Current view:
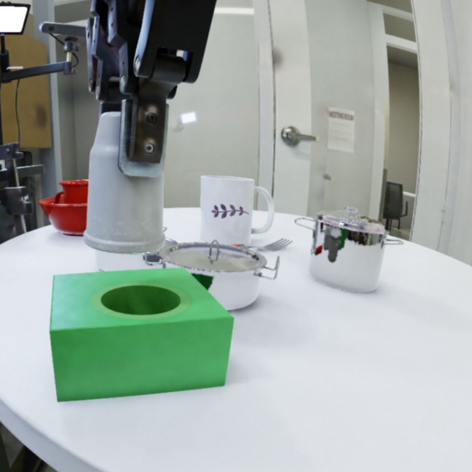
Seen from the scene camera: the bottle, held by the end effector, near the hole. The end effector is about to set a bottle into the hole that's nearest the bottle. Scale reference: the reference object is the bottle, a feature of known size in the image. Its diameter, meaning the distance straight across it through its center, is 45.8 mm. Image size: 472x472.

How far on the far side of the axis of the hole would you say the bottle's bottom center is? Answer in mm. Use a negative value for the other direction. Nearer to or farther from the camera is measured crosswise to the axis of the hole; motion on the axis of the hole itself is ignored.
4
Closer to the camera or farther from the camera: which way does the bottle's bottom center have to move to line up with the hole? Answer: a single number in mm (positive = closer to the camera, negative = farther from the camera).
4
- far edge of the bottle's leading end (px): (125, 230)
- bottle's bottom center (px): (124, 241)
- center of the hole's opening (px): (140, 298)
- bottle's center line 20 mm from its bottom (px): (125, 207)
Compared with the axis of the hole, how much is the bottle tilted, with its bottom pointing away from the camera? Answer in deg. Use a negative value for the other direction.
4
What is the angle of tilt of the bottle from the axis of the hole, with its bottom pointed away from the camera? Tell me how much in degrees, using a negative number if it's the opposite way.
4
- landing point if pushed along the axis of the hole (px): (125, 296)
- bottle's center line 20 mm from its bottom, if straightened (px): (123, 206)
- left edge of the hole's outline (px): (100, 298)
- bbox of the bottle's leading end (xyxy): [83, 230, 164, 254]
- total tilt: 5°
